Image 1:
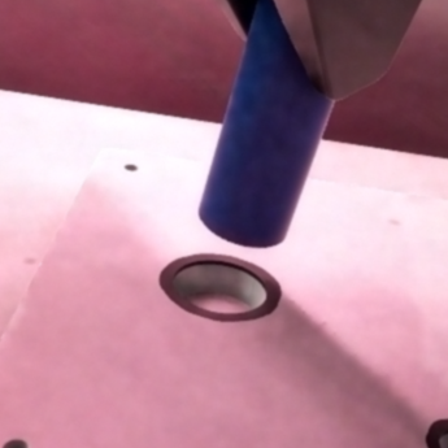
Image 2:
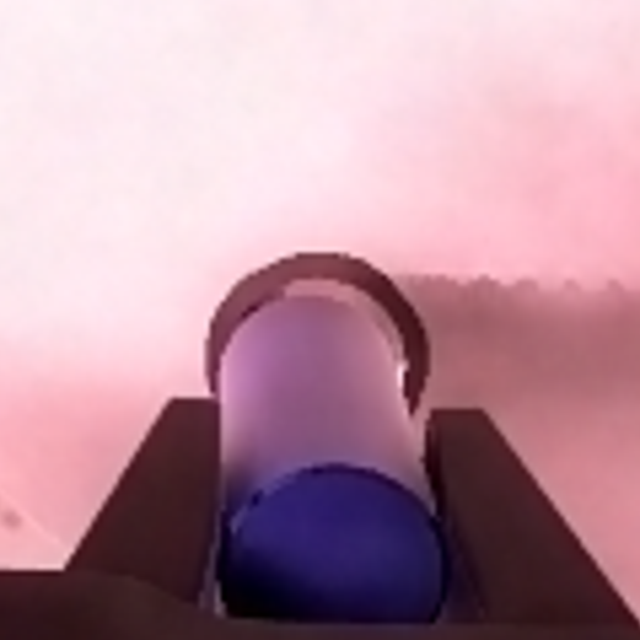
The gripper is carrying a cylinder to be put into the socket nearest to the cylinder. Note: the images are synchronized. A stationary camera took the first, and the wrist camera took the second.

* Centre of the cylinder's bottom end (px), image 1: (241, 223)
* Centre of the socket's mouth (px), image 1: (220, 285)
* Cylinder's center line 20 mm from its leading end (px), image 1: (275, 120)
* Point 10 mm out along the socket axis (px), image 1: (228, 237)
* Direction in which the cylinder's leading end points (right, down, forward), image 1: [-0.23, 0.84, 0.49]
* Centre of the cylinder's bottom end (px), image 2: (307, 378)
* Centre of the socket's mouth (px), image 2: (316, 362)
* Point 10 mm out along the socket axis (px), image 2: (310, 398)
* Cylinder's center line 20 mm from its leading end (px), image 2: (315, 444)
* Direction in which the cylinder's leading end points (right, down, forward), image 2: [-0.02, -0.09, 1.00]
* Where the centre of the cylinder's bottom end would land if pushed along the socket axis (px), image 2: (314, 336)
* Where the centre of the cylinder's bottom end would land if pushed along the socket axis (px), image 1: (231, 281)
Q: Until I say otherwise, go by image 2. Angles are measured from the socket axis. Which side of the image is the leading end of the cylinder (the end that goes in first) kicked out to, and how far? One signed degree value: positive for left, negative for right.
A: 4.7°
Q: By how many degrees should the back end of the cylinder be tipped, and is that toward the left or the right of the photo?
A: 4.7°, toward the left.
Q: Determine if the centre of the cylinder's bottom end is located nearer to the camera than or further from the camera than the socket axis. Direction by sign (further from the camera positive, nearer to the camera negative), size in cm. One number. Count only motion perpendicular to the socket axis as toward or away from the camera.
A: -0.26
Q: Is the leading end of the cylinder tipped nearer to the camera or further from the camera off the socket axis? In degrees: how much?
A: 4.8 deg further
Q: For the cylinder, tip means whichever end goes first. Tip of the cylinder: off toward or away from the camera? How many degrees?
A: Away, 4.8°
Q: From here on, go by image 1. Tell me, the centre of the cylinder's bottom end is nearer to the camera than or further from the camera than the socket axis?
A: Further
